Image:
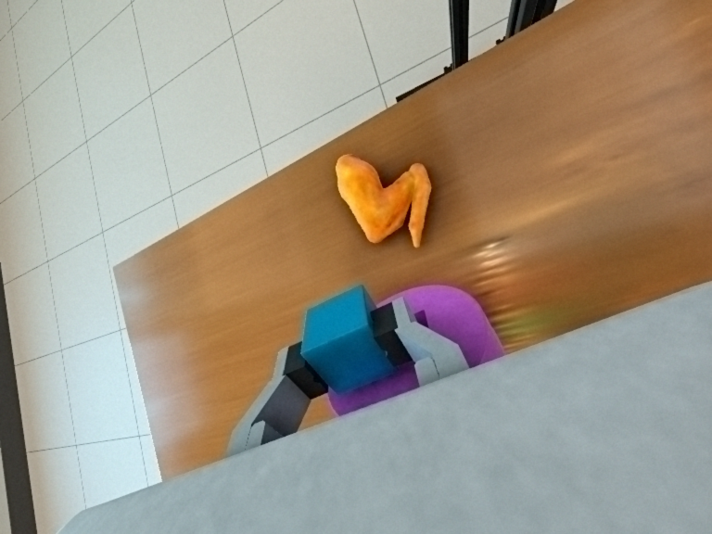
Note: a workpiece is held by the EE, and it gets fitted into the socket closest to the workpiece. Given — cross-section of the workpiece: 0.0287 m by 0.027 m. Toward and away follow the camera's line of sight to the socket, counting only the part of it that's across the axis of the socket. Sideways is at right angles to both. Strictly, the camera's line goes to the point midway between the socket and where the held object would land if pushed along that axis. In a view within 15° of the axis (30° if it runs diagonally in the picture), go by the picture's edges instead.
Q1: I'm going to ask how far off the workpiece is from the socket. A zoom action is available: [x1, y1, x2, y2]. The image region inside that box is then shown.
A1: [240, 220, 470, 450]
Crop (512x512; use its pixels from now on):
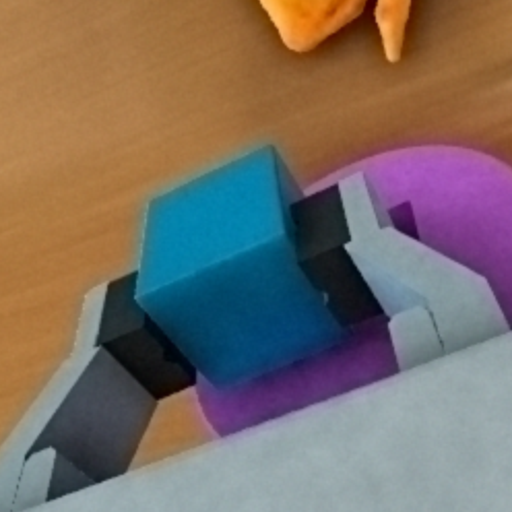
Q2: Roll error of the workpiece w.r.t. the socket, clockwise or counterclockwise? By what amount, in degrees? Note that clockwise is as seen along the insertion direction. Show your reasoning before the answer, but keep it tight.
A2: Across its leading end, its midline runs from (216, 337) to (343, 283)
Matched to the socket, that would run from (216, 331) to (344, 289)
So it's rolled about 6° counterclockwise
So: 6° counterclockwise
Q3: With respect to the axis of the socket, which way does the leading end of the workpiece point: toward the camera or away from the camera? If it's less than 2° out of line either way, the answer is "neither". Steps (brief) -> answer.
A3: If it were straight, the workpiece would be seen about 53° from end-on
It's seen about 47° from end-on
Its rear end leans 53 - 47 = 6° toward the camera, so its leading end points away from the camera
So: Away
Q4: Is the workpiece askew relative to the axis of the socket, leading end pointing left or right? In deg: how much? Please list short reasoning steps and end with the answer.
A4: Leading end at (278, 311)
20 mm back along its center line: (230, 245)
If it were straight, that would be at (222, 244)
The difference has a component of 6.0 px right
At about 5.38 px/mm, that's 6.0 / 5.38 = 1.1 mm
Its rear end leans asin(1.1 / 20) = 3° that way, so its leading end points left
So: 3° left
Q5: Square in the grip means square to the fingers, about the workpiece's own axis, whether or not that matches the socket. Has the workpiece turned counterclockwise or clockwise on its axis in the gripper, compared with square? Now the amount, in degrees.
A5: 1° counterclockwise
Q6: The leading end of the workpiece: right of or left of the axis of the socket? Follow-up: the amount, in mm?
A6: 15.7 mm left
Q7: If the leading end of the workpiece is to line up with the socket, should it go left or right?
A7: Right
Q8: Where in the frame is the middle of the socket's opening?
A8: (349, 276)
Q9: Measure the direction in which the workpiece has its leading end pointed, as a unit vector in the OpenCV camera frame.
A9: [0.46, 0.76, 0.46]
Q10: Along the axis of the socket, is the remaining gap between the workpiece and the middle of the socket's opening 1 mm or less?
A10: No
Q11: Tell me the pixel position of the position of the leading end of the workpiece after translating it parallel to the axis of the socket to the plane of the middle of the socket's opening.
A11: (291, 326)
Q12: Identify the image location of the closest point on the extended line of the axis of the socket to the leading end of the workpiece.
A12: (337, 260)
